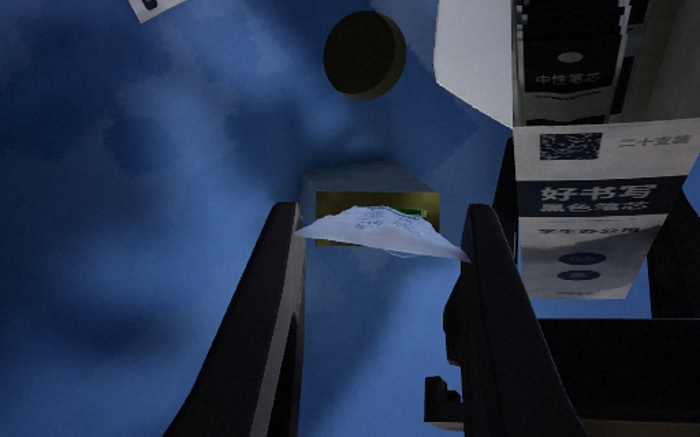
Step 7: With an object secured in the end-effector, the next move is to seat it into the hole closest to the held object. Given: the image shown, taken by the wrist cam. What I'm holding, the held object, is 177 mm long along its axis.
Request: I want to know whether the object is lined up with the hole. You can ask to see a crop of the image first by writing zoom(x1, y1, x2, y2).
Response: zoom(310, 130, 450, 270)
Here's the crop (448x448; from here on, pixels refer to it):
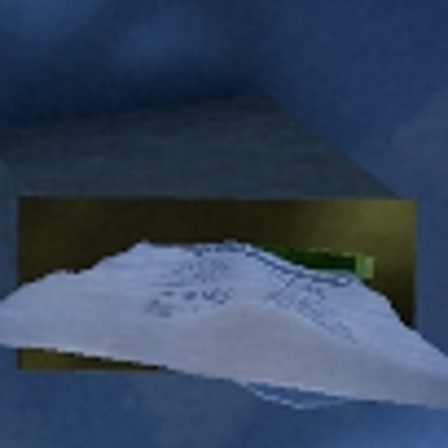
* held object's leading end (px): (251, 260)
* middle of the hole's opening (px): (253, 258)
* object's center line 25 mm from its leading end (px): (250, 267)
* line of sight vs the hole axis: 2°
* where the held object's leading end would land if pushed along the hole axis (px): (249, 255)
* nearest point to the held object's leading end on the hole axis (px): (255, 263)

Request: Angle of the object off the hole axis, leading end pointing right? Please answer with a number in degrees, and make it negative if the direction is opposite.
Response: +1

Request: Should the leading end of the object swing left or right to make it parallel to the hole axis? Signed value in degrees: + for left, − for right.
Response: +1

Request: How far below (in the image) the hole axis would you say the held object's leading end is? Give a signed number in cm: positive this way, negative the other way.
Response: -0.04

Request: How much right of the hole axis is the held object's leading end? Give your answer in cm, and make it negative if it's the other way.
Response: -0.06

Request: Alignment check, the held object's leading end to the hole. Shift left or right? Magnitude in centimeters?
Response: 0.06 cm right
